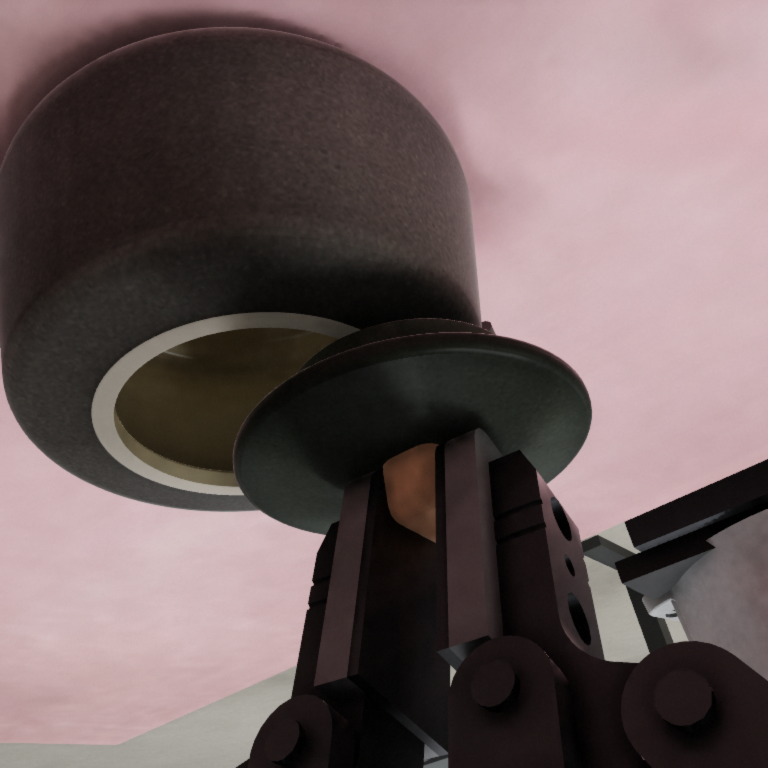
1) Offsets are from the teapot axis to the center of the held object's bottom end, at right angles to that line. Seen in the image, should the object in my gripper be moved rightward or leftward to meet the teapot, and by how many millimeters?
Leftward, 26 mm

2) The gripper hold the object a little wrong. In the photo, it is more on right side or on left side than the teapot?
Right side

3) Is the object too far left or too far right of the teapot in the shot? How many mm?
Right, 26 mm

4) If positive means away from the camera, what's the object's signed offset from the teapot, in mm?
-6 mm
